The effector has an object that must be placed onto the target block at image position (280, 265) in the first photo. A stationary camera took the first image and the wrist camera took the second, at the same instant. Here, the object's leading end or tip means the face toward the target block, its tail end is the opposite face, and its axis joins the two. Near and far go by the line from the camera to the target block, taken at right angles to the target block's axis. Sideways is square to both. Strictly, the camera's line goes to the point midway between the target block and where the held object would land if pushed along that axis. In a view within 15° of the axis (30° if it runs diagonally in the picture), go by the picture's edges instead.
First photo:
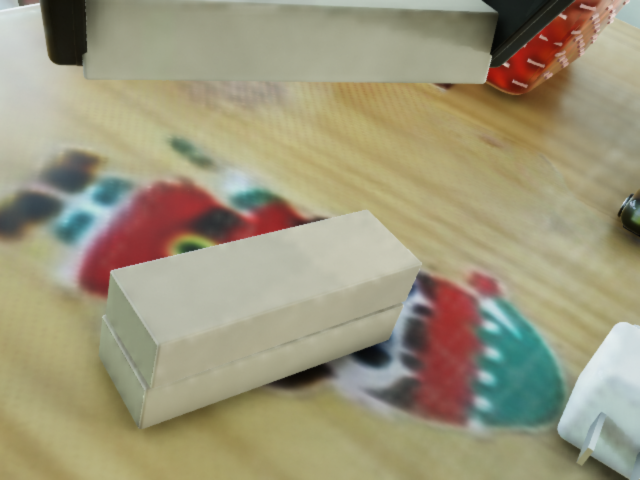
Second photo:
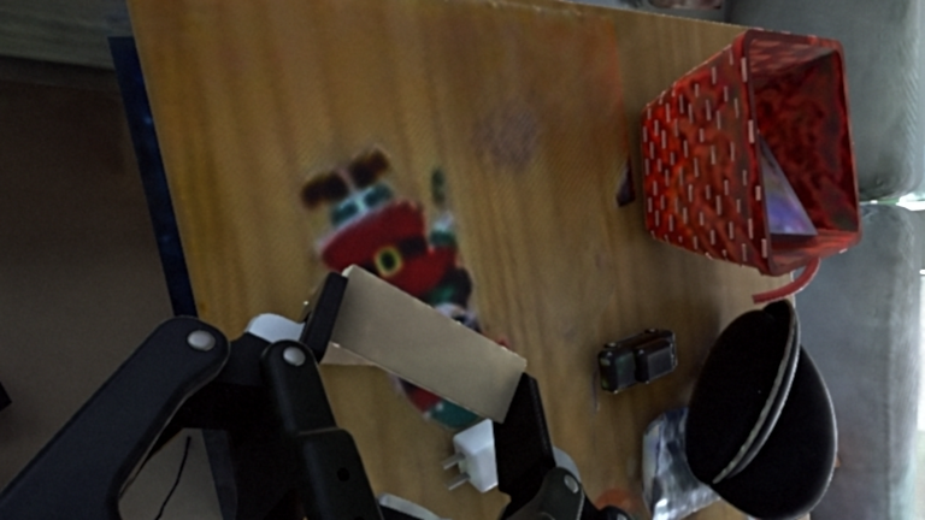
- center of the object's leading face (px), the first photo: [285, 58]
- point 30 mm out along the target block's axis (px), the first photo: [310, 161]
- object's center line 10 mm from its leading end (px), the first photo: [290, 6]
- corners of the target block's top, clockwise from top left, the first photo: [107, 268], [367, 207], [425, 263], [158, 347]
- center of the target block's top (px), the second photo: [390, 341]
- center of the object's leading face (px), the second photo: [418, 347]
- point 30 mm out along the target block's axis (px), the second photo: [414, 353]
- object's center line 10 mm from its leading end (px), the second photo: [428, 348]
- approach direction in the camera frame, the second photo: [-0.48, -0.01, 0.88]
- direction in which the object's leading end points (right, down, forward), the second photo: [-0.44, 0.14, 0.89]
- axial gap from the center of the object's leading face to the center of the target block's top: 52 mm
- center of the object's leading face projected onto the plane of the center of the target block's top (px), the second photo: [376, 326]
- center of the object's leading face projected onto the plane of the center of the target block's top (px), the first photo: [237, 256]
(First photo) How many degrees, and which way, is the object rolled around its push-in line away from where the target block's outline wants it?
21.7° clockwise.
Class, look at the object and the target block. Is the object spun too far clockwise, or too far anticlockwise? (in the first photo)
clockwise
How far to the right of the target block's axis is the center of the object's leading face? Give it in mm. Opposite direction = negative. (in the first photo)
-10
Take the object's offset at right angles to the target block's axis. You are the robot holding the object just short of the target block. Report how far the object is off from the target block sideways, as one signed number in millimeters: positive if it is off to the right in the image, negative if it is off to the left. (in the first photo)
-10 mm
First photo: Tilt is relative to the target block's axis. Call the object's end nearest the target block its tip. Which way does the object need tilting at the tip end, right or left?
Left
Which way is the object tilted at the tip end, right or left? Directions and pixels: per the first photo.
Right
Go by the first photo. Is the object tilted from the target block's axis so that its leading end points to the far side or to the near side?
near side
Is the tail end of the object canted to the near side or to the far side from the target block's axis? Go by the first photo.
far side
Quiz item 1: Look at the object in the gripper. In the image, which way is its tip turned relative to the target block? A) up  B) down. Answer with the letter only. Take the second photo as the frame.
B
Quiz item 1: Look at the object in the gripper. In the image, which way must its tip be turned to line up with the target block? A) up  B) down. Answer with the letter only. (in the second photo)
A
